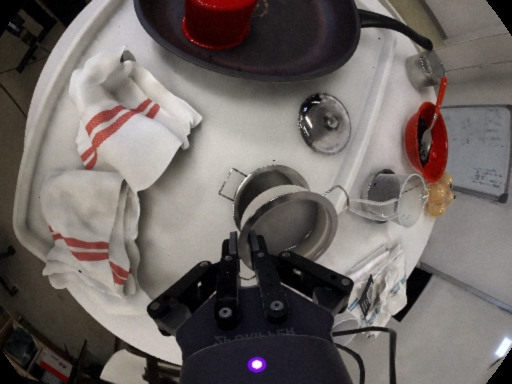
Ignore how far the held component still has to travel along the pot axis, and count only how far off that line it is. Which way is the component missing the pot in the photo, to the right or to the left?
It's missing it to the left.

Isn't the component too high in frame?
No

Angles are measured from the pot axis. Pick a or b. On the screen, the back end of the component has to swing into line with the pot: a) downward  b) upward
b

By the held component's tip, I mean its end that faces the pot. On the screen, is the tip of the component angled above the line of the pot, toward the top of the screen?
Yes

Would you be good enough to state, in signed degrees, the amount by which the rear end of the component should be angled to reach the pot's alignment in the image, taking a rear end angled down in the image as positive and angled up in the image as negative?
-17.3°
